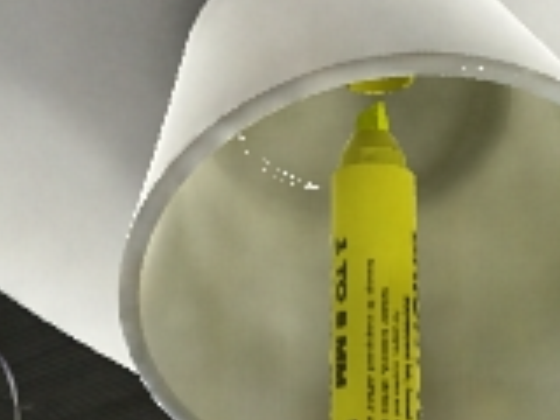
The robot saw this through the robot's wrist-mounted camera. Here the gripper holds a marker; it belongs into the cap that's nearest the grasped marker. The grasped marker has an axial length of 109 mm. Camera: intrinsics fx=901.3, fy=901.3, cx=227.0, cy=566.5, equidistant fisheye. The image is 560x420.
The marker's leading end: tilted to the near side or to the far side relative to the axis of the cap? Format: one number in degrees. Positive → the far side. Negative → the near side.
2
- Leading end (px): (373, 103)
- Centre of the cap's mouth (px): (374, 78)
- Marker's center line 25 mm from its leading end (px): (376, 220)
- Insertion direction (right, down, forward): [0.01, -0.99, -0.11]
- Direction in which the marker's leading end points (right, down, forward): [0.01, -1.00, -0.08]
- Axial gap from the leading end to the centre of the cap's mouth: 6.7 mm
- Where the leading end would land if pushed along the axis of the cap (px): (372, 73)
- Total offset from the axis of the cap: 2.3 mm
